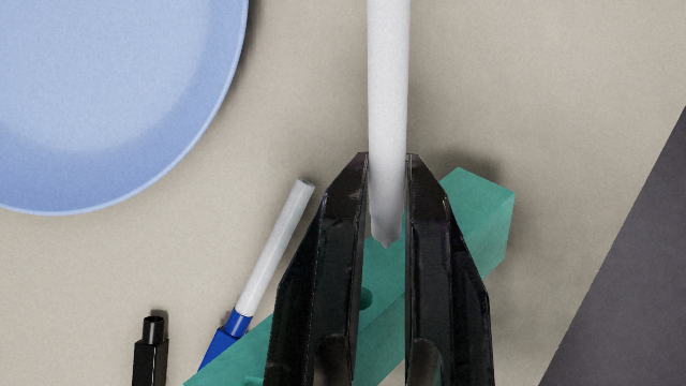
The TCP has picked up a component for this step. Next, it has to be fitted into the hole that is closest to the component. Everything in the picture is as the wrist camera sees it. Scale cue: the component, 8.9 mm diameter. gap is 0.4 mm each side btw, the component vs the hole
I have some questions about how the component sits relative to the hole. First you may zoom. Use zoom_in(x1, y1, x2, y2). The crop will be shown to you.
zoom_in(300, 140, 520, 360)
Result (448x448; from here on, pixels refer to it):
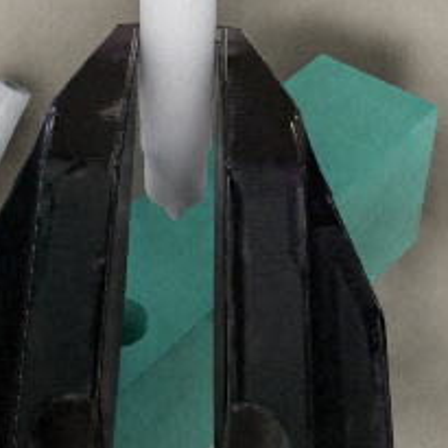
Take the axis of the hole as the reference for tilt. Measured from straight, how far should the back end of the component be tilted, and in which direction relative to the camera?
4.0°, away from the camera
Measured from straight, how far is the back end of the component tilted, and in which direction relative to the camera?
4.0°, toward the camera
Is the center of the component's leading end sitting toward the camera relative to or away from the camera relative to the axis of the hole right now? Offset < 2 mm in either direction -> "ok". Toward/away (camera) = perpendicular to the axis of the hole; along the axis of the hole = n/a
ok
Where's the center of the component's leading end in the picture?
(175, 217)
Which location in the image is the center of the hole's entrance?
(115, 321)
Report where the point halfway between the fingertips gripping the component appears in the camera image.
(178, 37)
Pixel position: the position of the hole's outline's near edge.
(115, 347)
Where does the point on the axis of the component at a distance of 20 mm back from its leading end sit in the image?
(176, 106)
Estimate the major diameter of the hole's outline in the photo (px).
68
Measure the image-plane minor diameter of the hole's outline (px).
51
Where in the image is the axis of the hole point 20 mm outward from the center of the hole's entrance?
(111, 220)
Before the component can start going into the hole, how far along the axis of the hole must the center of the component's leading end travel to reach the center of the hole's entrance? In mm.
20.6 mm
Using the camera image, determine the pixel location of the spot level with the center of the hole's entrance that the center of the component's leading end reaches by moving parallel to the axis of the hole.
(175, 321)
